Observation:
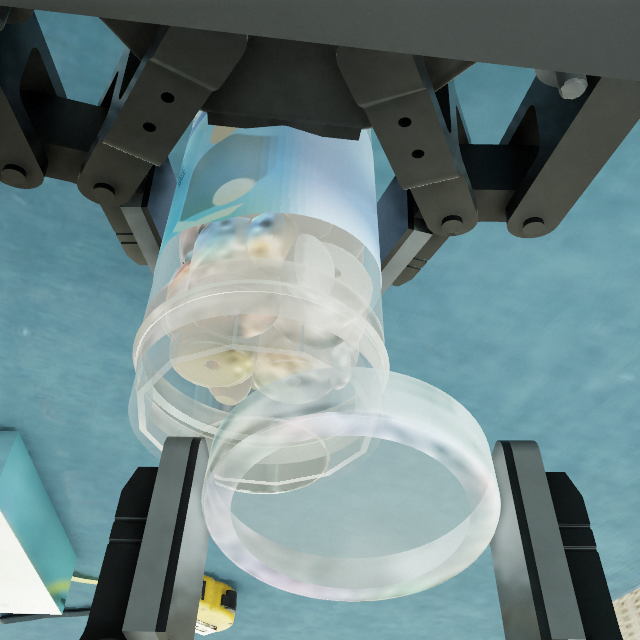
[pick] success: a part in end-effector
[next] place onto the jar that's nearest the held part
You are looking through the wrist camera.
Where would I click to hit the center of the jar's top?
(253, 425)

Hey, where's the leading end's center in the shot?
(349, 474)

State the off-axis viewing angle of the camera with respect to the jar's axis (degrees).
55

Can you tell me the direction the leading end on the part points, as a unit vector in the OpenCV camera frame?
[0.04, -0.59, 0.81]

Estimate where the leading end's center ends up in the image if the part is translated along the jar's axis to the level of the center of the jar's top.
(348, 435)

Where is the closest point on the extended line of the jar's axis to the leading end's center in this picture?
(250, 463)

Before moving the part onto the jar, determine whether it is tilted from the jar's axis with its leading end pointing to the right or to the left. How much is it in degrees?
2 degrees right

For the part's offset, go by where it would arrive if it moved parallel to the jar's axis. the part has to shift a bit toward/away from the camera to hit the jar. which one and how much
toward, 2.9 mm

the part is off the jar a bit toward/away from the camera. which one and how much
away, 2.9 mm

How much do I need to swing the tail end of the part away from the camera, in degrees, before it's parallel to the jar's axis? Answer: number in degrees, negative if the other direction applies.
10

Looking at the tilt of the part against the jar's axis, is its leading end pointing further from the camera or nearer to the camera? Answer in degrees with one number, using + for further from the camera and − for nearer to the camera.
10
